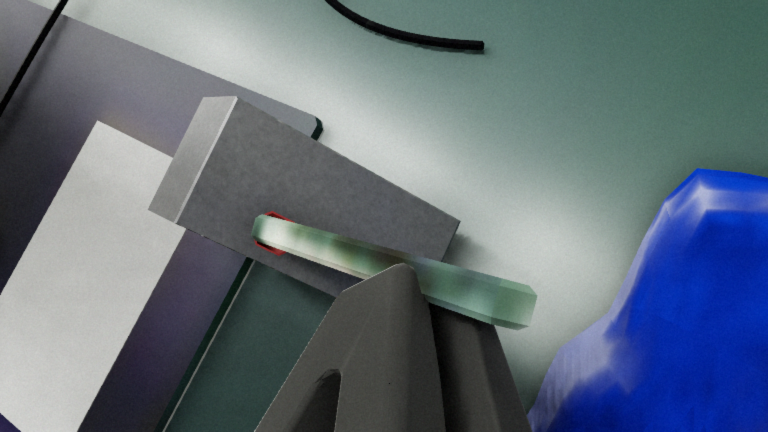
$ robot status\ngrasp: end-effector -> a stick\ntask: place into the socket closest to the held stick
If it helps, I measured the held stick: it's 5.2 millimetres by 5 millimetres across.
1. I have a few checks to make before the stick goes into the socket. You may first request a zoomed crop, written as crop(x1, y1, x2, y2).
crop(170, 150, 320, 300)
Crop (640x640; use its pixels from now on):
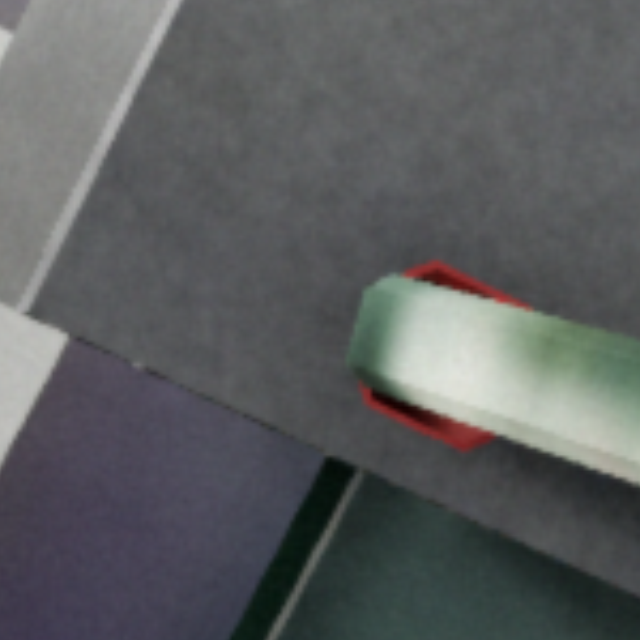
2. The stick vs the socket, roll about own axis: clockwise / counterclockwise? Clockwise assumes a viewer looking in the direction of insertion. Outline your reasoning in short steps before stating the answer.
Across its leading end, its midline runs from (395, 394) to (426, 282)
Matched to the socket, that would run from (386, 390) to (435, 286)
So it's rolled about 11° counterclockwise
=> counterclockwise
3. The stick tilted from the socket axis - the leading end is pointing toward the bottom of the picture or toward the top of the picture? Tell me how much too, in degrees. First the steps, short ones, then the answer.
Leading end at (411, 338)
20 mm back along its center line: (587, 392)
If it were straight, that would be at (581, 402)
The difference has a component of 10.9 px toward the top of the picture
At about 25.96 px/mm, that's 10.9 / 25.96 = 0.4 mm
Its back end leans asin(0.4 / 20) = 1° that way, so its leading end points toward the bottom of the picture
=> down, 1°
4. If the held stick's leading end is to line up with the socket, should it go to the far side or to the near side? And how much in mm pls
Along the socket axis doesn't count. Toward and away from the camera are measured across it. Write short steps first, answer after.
Leading end at (411, 338), socket at (450, 356)
Gap along the axis ≈ 7.8 mm
Pushed straight in, it lands at (354, 317)
Its miss has a component of 103.5 px to the near side
Scale that way ≈ 20.74 px/mm
Offset = 103.5 / 20.74 = 5.0 mm
=> far side, 5.0 mm
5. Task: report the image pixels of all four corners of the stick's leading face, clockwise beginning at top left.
(371, 268), (480, 297), (450, 407), (340, 380)
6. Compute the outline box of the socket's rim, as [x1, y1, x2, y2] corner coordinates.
[368, 272, 530, 439]
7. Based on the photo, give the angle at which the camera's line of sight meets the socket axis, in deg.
21°
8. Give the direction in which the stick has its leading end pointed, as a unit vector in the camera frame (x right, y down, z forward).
[-0.46, -0.09, 0.88]
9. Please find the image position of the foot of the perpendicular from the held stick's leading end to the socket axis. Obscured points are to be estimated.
(510, 379)
